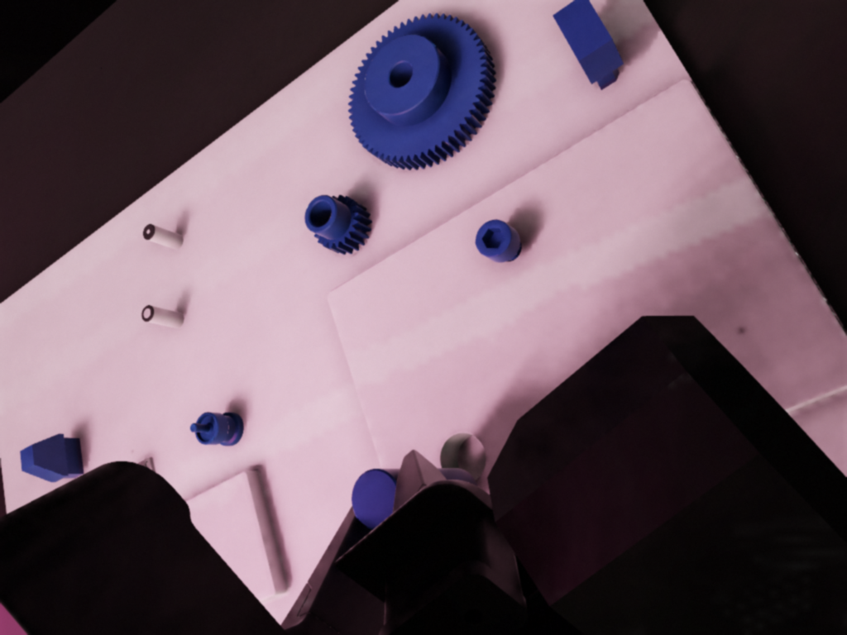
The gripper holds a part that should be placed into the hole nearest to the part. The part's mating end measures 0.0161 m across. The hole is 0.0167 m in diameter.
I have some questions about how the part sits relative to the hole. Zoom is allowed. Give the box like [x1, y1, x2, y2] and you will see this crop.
[340, 390, 550, 600]
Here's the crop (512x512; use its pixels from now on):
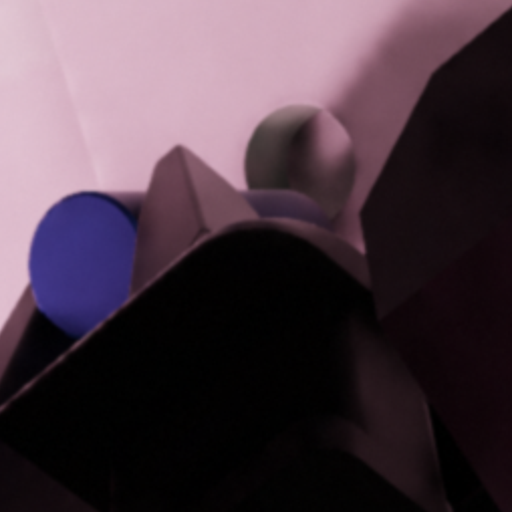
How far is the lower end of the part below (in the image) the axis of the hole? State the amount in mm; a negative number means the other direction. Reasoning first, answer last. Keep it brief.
Leading end at [285, 250], hole at [298, 166]
Gap along the axis ≈ 3.6 mm
Pushed straight in, it lands at [296, 249]
Its miss has a component of 83.2 px down in the image
Scale that way ≈ 7.46 px/mm
Offset = 83.2 / 7.46 = 11.2 mm
Final answer: +11.2
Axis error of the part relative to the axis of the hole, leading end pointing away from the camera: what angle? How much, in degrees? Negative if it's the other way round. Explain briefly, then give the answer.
Leading end at [285, 250]
30 mm back along its center line: [172, 258]
If it were straight, that would be at [177, 260]
The difference has a component of 5.0 px away from the camera
At about 7.27 px/mm, that's 5.0 / 7.27 = 0.7 mm
Its tail end leans asin(0.7 / 30) = 1° that way, so its leading end points towards the camera
Final answer: -1
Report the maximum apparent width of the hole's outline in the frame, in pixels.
125 px
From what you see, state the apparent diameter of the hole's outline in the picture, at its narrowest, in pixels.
110 px
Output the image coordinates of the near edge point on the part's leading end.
[339, 249]
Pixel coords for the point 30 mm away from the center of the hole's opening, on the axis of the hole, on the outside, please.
[194, 165]
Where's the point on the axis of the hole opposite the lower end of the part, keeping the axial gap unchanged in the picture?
[287, 166]
